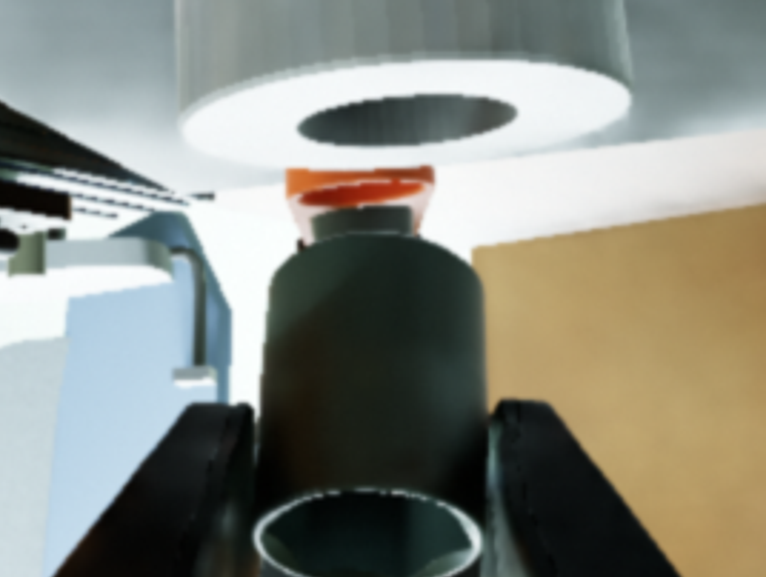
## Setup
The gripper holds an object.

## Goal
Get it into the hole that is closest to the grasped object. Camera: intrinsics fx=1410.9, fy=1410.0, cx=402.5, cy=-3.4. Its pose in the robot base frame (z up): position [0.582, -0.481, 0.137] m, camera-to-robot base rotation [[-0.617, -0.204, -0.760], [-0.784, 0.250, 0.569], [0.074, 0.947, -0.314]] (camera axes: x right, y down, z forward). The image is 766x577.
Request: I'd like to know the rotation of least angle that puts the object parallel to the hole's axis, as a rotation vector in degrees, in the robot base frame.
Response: [-12, -23, 0]
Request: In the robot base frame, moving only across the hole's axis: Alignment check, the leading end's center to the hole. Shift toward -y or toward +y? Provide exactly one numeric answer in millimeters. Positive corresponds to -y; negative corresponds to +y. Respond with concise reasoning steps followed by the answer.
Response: Move to the right ≈ 3.3 mm, along [-0.61, -0.79, 0.00]
Move away from the viewer ≈ 7.1 mm, along [-0.79, 0.61, 0.00]
y: 3.3 × -0.79 + 7.1 × 0.61 = 1.7 mm
=> -1.7
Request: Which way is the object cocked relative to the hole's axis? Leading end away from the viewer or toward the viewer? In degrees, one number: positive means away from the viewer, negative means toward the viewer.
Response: +26
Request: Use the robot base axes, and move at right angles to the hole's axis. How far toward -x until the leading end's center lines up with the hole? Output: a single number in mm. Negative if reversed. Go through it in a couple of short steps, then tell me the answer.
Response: Move to the right ≈ 3.3 mm, along [-0.61, -0.79, 0.00]
Move away from the viewer ≈ 7.1 mm, along [-0.79, 0.61, 0.00]
x: 3.3 × -0.61 + 7.1 × -0.79 = -7.6 mm
=> +7.6
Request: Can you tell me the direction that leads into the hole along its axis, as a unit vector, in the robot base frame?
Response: [0.00, 0.00, -1.00]
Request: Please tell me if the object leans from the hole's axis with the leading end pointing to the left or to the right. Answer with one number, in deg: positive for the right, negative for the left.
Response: +4
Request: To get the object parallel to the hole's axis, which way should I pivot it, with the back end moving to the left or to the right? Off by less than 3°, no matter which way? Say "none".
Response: right
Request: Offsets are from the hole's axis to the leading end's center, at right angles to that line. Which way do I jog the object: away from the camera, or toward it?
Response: away
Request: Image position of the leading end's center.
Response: (376, 289)
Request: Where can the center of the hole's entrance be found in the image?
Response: (407, 122)
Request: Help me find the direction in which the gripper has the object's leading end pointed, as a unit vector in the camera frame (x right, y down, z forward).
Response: [0.01, -0.71, 0.70]
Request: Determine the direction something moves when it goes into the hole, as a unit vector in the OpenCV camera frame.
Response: [-0.07, -0.95, 0.31]
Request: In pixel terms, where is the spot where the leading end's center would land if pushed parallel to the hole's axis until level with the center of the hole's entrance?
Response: (364, 104)
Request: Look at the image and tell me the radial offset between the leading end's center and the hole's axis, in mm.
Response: 7.9 mm
